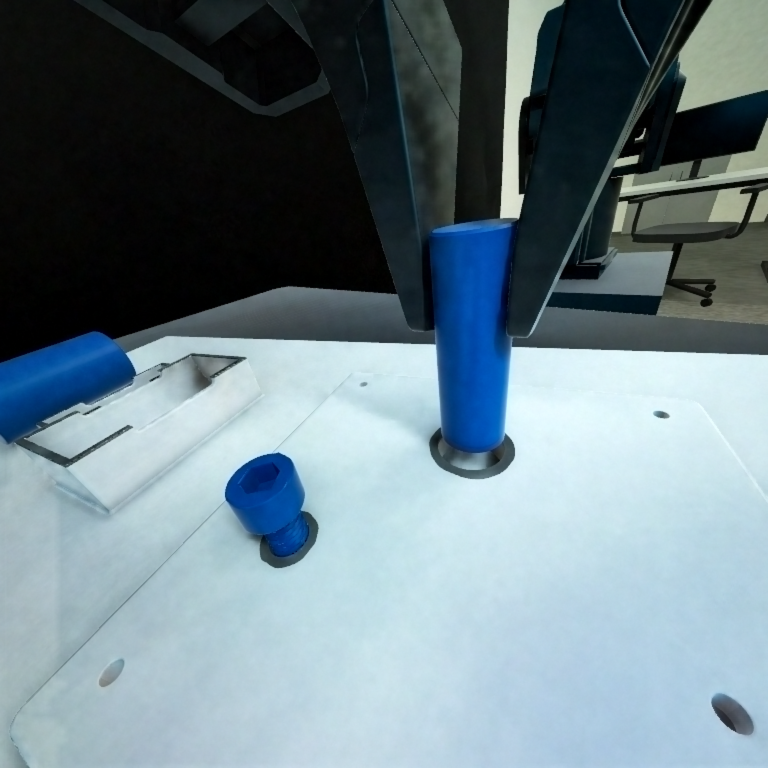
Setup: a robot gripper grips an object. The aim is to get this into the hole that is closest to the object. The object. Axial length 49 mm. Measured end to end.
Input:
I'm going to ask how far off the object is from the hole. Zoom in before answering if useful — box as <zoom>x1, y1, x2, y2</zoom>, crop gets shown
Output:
<zoom>300, 180, 700, 580</zoom>
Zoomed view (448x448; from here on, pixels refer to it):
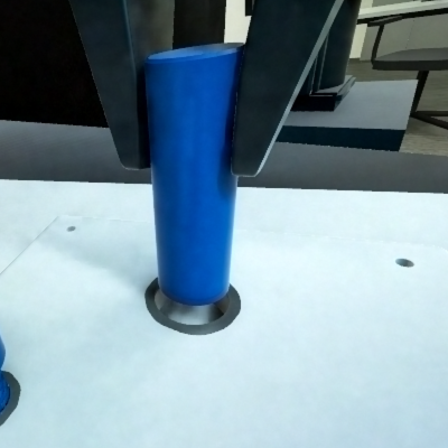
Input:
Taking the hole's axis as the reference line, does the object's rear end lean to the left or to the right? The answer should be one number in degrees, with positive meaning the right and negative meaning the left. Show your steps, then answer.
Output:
Lower end at x=192, y=282
30 mm back along its center line: x=192, y=164
If it were straight, that would be at x=192, y=163
The difference has a component of 0.7 px to the right
At about 5.45 px/mm, that's 0.7 / 5.45 = 0.1 mm
Its rear end leans asin(0.1 / 30) = 0° that way
So: 0
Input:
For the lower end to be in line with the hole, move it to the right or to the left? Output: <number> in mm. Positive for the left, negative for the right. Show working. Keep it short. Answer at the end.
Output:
Lower end at x=192, y=282, hole at x=190, y=297
Gap along the axis ≈ 3.0 mm
Pushed straight in, it lands at x=192, y=292
Its miss has a component of 2.1 px to the right
Scale that way ≈ 4.33 px/mm
Offset = 2.1 / 4.33 = 0.5 mm
So: 0.5
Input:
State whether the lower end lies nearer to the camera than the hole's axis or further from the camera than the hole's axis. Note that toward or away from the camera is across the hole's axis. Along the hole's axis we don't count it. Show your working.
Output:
Lower end at x=192, y=282, hole at x=190, y=297
Gap along the axis ≈ 3.0 mm
Pushed straight in, it lands at x=192, y=292
Its miss has a component of 4.9 px further from the camera
Scale that way ≈ 2.88 px/mm
Offset = 4.9 / 2.88 = 1.7 mm
So: further
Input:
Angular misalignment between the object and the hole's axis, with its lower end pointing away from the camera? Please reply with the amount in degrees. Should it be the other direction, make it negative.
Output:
0
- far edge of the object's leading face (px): x=192, y=262
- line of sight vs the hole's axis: 47°
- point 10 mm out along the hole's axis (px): x=190, y=264
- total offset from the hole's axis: 1.8 mm
